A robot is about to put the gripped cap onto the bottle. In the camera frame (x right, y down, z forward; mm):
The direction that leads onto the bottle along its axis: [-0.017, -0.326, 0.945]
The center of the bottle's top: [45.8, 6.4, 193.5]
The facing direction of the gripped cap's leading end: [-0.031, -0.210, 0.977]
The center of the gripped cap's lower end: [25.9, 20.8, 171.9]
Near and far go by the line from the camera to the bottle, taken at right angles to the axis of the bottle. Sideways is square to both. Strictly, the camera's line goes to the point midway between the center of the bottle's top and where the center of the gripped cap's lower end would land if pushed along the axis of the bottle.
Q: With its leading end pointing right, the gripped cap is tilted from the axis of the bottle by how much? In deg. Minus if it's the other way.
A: -4
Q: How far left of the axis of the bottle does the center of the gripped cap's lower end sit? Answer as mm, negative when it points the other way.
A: +21.0
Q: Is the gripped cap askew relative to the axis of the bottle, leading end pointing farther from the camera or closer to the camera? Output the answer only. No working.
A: Farther
